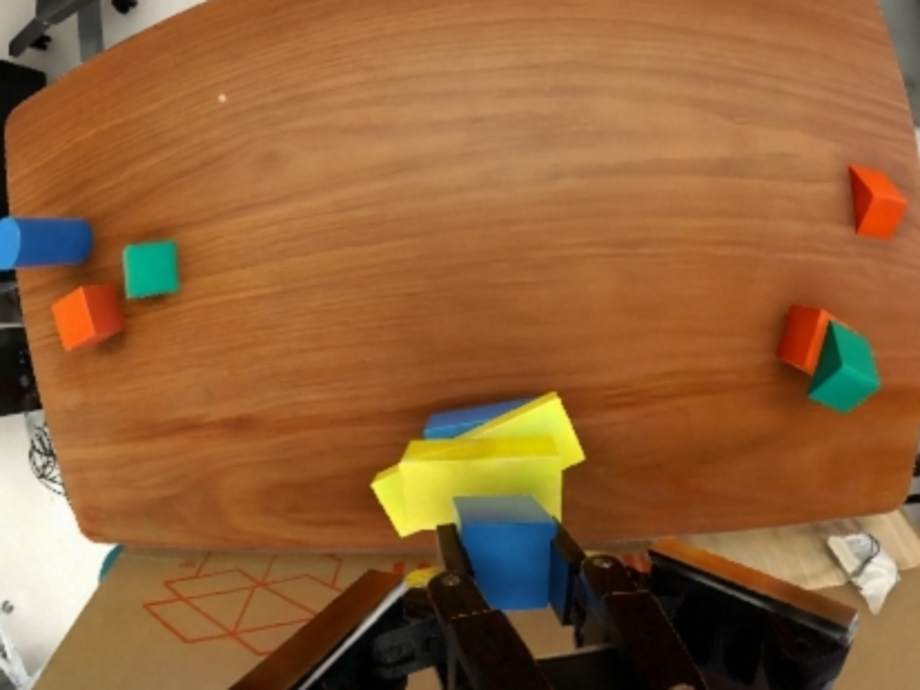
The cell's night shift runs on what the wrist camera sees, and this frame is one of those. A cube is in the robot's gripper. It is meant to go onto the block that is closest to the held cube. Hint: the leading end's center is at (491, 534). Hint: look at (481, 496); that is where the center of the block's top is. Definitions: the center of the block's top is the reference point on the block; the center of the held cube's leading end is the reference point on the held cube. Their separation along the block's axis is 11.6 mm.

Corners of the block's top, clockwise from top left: (398, 462), (562, 457), (560, 528), (404, 531)
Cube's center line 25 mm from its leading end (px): (505, 564)
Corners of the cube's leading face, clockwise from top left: (451, 495), (532, 493), (527, 570), (450, 573)
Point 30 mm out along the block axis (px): (478, 534)
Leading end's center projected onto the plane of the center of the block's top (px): (491, 520)
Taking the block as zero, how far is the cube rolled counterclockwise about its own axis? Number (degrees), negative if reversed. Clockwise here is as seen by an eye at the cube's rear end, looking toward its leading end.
-4
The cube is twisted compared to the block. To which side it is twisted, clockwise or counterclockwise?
Clockwise
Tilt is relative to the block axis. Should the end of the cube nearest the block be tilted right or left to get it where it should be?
right
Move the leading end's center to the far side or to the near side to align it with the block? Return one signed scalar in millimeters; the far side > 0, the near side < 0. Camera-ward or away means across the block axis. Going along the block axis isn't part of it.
-9.7
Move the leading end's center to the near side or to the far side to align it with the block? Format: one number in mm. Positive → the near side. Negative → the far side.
9.7
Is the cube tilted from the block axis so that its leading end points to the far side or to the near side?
Far side
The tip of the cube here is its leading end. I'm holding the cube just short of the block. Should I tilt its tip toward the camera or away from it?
Toward the camera.
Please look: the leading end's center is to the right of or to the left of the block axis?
Right
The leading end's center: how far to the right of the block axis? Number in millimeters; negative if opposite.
4.2
